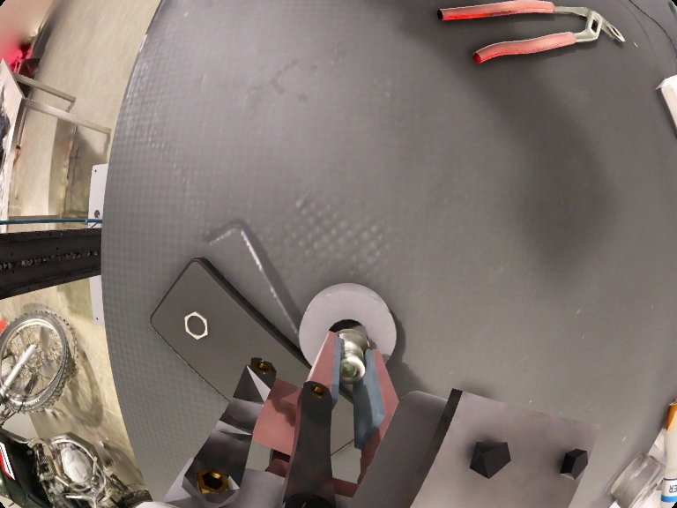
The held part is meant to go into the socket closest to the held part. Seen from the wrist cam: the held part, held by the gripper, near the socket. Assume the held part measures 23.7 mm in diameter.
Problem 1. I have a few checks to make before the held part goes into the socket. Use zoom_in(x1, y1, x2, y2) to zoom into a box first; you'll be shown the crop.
zoom_in(300, 280, 400, 380)
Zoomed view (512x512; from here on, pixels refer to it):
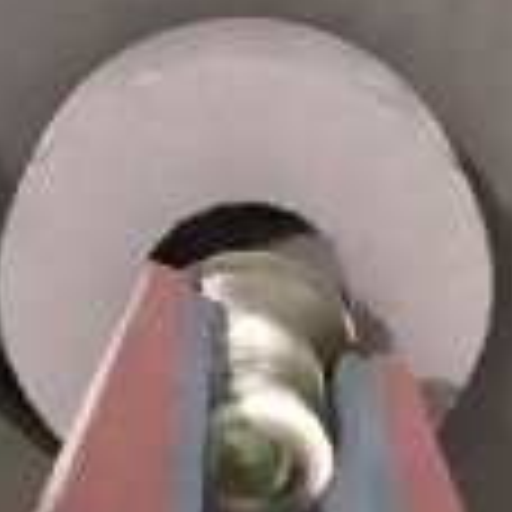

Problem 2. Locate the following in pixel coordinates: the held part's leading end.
(248, 347)

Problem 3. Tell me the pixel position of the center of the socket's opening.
(244, 300)

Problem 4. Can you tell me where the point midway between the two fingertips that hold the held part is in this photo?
(241, 406)

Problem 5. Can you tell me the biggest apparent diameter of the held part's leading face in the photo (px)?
214

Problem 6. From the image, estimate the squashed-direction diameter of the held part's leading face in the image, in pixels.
188

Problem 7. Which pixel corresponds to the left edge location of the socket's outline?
(137, 303)

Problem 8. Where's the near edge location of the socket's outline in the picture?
(241, 200)

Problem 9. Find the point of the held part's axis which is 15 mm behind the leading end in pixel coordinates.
(249, 407)

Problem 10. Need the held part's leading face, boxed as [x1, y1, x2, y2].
[141, 250, 354, 439]

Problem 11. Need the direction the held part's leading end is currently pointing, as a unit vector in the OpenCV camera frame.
[0.03, -0.10, 0.99]

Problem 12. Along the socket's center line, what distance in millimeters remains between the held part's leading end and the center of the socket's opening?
8.9 mm

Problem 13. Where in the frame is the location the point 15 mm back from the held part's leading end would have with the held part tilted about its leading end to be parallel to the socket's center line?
(250, 406)

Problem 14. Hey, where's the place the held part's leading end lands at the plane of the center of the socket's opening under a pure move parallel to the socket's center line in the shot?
(247, 317)

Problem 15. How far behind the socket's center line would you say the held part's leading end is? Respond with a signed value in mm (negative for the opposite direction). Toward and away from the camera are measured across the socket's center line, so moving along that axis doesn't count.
2.2

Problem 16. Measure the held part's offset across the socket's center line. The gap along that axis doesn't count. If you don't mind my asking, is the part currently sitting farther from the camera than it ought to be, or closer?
farther
